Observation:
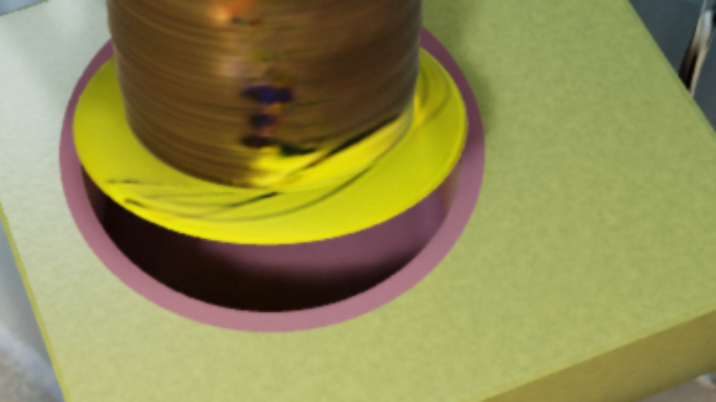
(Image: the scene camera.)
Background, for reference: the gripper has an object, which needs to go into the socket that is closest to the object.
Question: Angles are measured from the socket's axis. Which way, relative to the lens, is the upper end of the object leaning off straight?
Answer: Away from the lens
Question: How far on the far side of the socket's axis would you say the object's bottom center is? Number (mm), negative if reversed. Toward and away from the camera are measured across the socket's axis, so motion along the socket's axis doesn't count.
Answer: -3.2
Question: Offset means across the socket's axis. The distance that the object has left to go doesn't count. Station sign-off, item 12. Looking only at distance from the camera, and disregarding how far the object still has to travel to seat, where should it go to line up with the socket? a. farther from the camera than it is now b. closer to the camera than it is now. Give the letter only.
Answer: a
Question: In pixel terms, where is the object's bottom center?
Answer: [270, 117]
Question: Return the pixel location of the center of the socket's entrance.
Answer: [272, 140]
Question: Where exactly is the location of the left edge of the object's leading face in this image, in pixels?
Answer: [73, 121]
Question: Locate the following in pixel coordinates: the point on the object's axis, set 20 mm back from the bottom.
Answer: [268, 24]
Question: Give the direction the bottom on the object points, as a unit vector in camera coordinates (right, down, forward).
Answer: [0.01, 0.71, 0.71]
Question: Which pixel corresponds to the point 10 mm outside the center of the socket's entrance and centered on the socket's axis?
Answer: [271, 111]
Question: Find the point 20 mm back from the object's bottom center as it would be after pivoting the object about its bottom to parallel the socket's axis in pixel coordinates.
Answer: [268, 50]
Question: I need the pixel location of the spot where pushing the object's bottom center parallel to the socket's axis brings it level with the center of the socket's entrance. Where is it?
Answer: [271, 154]
